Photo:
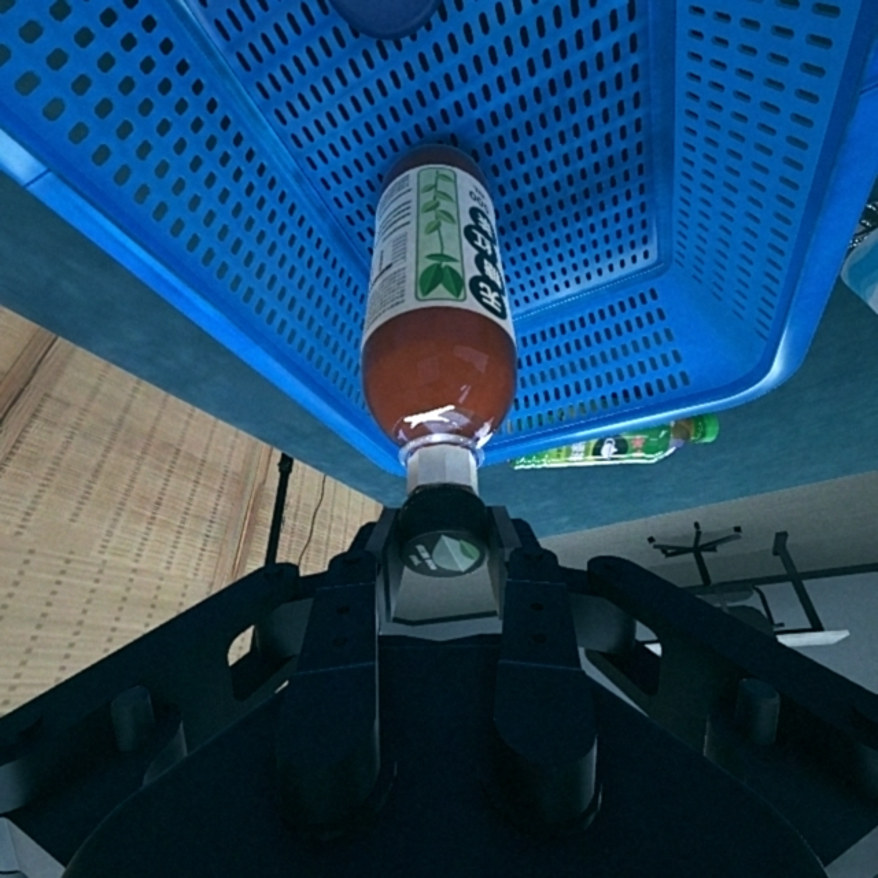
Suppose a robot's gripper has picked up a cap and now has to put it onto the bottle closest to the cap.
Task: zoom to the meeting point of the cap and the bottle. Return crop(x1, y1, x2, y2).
crop(390, 470, 540, 620)
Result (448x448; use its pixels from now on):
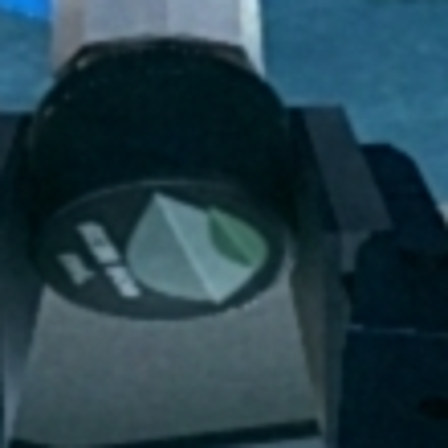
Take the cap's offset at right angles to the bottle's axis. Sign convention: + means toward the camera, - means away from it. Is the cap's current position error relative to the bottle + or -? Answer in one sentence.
The error is -.
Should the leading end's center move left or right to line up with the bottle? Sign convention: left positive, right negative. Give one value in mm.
+0.1
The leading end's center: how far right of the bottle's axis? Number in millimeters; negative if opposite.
+0.1
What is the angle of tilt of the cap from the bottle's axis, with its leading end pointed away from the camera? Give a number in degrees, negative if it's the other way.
+16
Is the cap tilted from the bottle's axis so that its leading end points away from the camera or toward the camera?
away
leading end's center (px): (160, 131)
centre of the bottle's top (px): (158, 78)
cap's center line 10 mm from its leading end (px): (161, 203)
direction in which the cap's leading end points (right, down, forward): [-0.01, -0.68, 0.74]
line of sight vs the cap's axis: 53°
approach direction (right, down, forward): [-0.02, -0.85, 0.53]
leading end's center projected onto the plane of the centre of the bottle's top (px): (159, 89)
